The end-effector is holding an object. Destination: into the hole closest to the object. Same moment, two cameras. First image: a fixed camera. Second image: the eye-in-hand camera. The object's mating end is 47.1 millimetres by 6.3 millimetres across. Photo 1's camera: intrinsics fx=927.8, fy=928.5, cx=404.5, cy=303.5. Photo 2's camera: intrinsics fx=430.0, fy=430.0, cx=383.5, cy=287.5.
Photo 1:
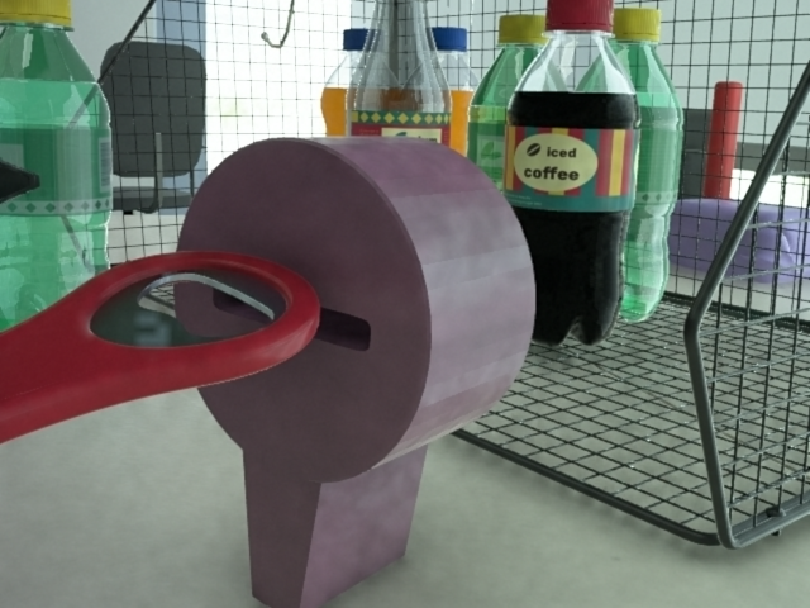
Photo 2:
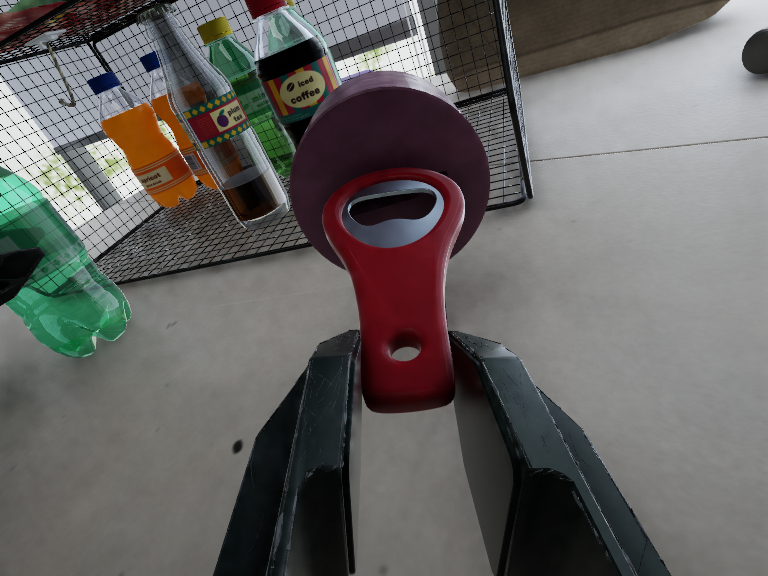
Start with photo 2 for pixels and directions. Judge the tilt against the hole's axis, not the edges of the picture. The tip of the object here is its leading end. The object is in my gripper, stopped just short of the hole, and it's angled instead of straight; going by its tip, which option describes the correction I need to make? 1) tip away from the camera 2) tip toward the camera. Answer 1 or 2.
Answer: 1
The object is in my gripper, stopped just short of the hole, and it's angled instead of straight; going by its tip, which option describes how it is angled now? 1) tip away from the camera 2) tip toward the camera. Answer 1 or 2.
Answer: 2
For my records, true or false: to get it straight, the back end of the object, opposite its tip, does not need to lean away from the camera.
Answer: True
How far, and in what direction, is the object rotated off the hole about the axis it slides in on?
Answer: 8 degrees clockwise
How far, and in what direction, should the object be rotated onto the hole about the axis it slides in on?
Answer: 8 degrees counterclockwise
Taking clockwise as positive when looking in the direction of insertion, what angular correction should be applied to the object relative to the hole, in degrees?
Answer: -8°
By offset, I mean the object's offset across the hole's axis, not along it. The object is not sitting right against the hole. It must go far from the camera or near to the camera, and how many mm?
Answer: Far from the camera, by 10.1 mm.
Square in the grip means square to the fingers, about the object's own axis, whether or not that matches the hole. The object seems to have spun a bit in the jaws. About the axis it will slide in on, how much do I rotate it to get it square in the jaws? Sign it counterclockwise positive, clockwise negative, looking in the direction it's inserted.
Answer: -8°
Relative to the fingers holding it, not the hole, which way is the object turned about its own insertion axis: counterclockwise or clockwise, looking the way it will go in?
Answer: Counterclockwise
